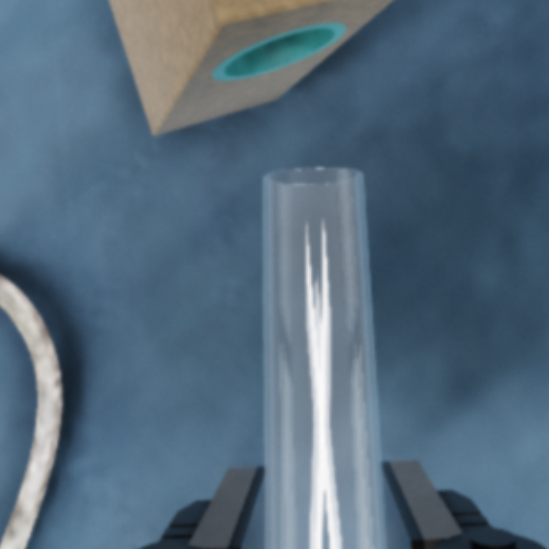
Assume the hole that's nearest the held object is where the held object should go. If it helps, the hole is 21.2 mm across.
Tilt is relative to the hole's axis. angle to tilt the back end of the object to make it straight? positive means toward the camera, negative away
-10°
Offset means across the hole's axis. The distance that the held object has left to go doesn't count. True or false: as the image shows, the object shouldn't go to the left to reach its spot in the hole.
True
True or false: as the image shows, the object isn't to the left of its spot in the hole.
False
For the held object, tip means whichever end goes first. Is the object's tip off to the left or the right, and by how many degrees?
The right, 18°
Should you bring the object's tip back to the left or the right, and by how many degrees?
The left, 18°
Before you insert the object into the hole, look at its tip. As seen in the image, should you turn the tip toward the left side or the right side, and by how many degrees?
The left side, 18 degrees
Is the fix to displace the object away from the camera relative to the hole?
No
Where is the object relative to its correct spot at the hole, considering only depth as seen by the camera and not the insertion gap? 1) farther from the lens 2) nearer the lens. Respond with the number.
1
